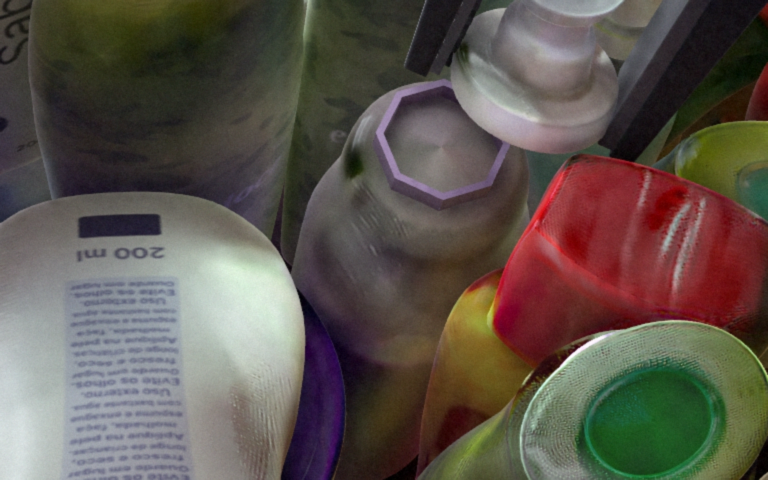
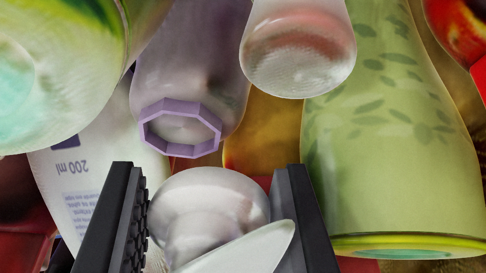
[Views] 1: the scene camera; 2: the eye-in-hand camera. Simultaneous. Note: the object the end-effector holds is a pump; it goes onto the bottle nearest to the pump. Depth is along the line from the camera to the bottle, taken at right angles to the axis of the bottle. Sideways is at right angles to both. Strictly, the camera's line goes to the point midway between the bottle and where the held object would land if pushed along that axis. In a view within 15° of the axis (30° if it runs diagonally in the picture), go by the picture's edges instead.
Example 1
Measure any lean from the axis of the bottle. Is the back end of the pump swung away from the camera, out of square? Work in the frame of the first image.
Yes

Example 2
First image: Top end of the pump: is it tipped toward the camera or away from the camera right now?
away
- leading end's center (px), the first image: (530, 95)
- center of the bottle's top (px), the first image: (443, 137)
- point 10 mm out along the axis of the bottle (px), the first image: (452, 113)
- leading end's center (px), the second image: (212, 208)
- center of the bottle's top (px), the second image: (179, 136)
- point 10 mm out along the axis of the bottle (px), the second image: (174, 164)
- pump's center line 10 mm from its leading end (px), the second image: (209, 238)
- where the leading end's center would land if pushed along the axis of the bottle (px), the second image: (219, 136)
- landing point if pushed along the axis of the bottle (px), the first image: (504, 152)

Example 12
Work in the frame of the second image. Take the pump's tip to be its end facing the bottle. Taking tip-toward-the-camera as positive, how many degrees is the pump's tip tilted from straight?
-20 degrees

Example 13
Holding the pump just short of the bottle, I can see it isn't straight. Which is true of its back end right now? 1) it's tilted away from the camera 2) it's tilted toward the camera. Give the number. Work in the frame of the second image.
2

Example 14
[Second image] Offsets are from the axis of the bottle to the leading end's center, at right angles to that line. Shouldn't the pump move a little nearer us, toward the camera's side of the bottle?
No

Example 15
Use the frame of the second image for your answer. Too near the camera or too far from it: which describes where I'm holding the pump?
Too near the camera.
